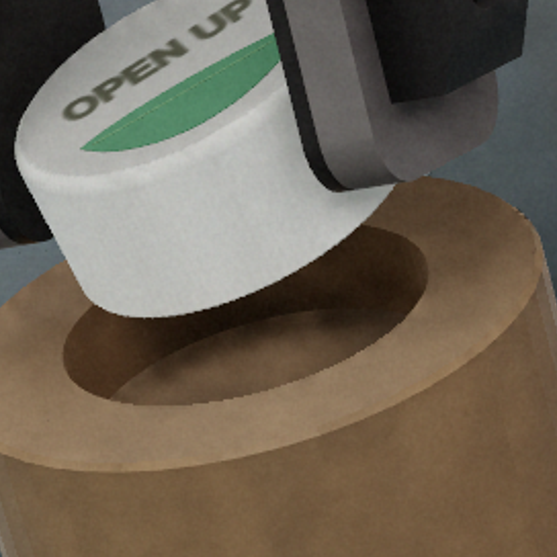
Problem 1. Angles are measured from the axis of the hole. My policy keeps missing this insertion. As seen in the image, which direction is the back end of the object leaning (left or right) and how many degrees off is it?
Left, 11 degrees
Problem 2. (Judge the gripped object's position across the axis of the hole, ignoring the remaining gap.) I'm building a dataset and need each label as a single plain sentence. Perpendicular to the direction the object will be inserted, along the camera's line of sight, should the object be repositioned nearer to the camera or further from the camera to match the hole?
It should be repositioned further from the camera.
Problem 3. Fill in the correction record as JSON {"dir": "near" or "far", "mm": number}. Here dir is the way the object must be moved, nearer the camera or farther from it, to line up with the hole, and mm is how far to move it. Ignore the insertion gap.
{"dir": "far", "mm": 1.9}
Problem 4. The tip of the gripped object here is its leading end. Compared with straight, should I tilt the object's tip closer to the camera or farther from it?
Closer to the camera.
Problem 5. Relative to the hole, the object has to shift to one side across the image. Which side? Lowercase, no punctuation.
left
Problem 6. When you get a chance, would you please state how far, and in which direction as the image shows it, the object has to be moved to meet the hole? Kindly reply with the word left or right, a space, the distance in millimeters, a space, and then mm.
left 2.6 mm
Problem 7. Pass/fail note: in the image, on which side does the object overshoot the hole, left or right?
Right
